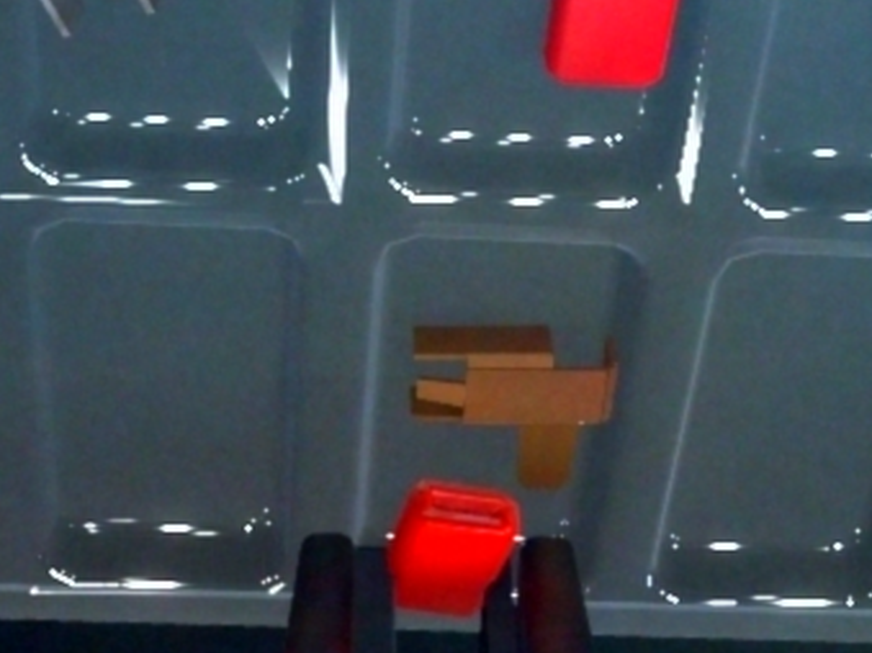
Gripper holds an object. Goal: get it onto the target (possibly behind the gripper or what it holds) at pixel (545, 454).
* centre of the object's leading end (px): (446, 527)
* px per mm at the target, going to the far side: 9.4
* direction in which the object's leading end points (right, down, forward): [0.00, -0.74, 0.67]
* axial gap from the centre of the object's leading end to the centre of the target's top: 10.2 mm
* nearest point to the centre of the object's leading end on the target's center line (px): (558, 544)
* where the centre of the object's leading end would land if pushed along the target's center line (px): (439, 437)

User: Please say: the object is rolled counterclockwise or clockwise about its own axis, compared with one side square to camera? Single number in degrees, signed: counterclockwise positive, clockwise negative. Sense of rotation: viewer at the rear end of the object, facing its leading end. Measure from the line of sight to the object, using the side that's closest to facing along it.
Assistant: -15

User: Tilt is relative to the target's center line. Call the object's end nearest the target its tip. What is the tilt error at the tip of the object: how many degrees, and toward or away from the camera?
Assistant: 10° toward the camera

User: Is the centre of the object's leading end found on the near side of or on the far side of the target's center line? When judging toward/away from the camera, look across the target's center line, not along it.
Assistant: near side
